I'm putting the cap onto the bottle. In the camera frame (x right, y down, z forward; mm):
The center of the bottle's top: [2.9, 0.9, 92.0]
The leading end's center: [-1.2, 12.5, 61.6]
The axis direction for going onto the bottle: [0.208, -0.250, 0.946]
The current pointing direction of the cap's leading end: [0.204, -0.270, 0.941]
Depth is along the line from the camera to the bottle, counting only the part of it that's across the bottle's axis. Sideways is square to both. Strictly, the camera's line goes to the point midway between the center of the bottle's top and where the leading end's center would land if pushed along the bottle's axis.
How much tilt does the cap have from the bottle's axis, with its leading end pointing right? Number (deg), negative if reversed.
-1
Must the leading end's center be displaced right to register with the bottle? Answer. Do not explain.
No
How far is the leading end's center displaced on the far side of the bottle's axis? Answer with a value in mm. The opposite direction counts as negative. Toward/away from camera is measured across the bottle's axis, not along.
2
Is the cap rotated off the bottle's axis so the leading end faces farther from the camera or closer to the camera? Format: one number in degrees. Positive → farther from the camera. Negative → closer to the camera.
-1
